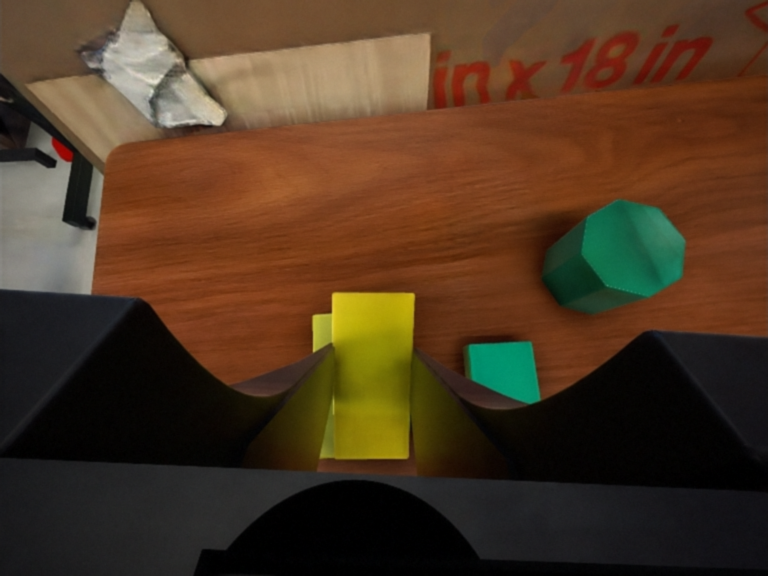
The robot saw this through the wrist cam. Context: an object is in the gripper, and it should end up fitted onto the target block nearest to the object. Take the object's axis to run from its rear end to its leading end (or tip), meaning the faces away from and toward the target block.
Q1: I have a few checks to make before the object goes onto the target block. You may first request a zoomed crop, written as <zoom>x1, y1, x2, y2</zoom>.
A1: <zoom>250, 230, 510, 490</zoom>
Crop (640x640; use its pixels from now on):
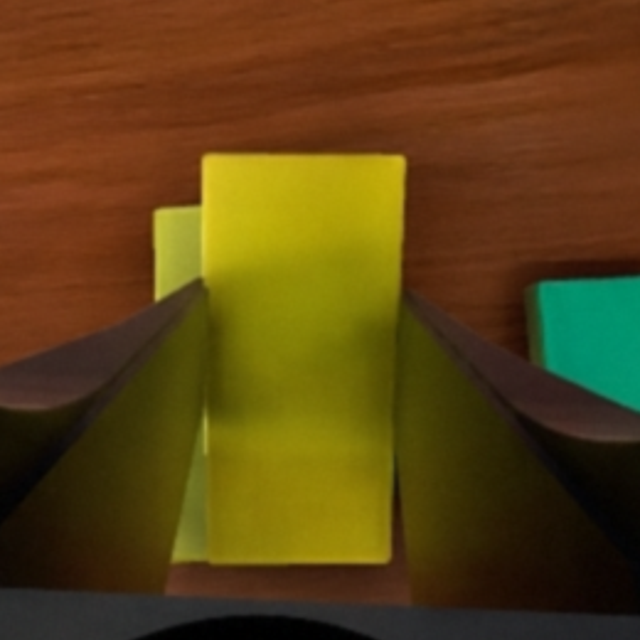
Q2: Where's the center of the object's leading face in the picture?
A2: [302, 365]
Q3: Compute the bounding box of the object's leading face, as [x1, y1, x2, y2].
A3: [207, 188, 393, 563]
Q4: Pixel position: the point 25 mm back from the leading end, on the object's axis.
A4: [303, 366]
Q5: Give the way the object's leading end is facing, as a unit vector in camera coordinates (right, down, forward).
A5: [-0.04, 0.25, 0.97]
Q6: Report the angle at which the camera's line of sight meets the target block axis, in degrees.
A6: 8 deg
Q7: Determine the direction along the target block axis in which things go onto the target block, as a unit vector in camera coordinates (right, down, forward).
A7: [0.04, 0.24, 0.97]
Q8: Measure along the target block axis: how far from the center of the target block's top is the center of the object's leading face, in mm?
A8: Unclear from nearly end-on: roughly 0 to 9 mm. A side view would settle it.
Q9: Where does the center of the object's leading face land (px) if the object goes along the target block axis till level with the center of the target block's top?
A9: [305, 365]
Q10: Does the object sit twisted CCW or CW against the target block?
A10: It sits twisted 3° CW.
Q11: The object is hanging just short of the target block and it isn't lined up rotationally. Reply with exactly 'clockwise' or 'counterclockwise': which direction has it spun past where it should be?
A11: clockwise
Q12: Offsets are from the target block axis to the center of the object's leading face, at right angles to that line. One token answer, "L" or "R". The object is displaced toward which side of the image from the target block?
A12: R
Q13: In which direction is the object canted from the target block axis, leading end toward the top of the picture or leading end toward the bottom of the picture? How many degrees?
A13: 0 deg
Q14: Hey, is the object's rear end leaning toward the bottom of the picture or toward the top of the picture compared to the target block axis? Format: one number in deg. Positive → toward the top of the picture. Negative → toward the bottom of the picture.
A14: 0
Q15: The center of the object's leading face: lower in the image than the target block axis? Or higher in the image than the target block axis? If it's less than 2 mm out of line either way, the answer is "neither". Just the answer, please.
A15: neither
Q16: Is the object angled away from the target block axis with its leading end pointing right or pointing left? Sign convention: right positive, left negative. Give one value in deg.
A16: -4
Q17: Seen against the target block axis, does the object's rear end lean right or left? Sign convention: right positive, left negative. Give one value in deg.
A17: 4
